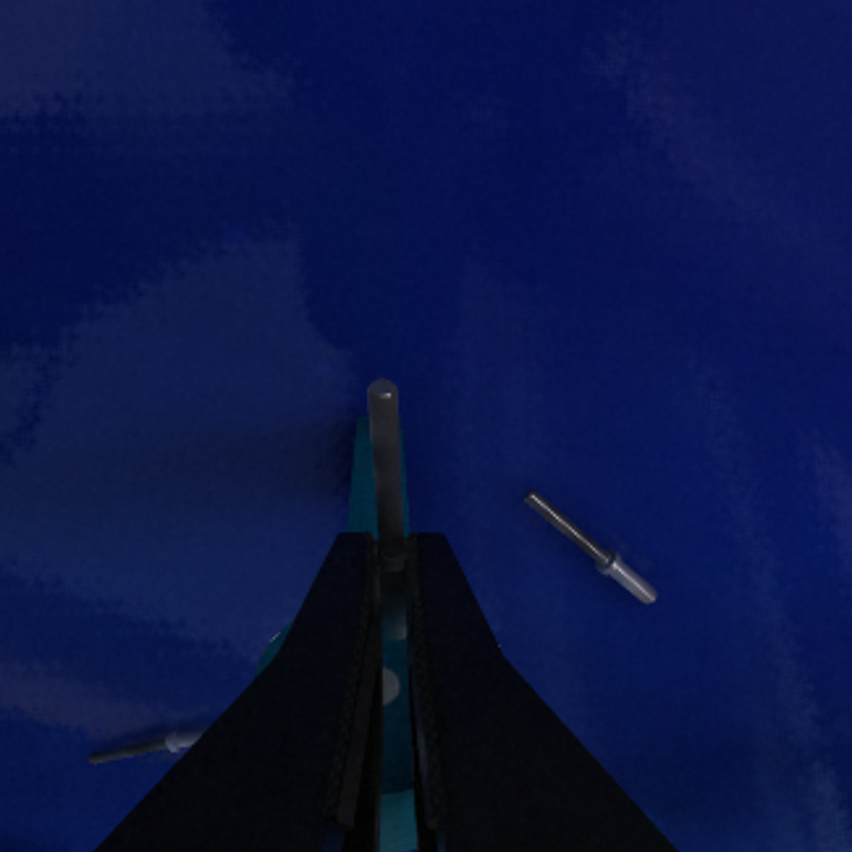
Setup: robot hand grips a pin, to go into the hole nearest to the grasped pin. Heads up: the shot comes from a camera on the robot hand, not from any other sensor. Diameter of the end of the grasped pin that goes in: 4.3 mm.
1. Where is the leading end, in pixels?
[396, 633]
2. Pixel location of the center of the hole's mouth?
[375, 686]
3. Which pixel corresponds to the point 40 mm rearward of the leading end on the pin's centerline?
[385, 440]
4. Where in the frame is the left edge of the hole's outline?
[352, 687]
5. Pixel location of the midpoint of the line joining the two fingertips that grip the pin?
[393, 567]
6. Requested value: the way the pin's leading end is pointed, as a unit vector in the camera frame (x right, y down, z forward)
[-0.04, 0.51, 0.86]
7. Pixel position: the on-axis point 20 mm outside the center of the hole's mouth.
[371, 609]
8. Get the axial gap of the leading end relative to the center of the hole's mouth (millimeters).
15 mm
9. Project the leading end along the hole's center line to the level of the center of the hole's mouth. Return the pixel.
[398, 689]
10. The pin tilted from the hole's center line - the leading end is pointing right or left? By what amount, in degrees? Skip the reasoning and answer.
right, 1°
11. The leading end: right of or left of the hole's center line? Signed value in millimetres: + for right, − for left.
4
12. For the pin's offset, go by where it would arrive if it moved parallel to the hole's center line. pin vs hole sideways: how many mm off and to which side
4 mm, right
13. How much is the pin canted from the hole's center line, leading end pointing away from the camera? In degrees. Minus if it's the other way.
4
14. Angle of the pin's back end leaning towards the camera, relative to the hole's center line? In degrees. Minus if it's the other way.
4
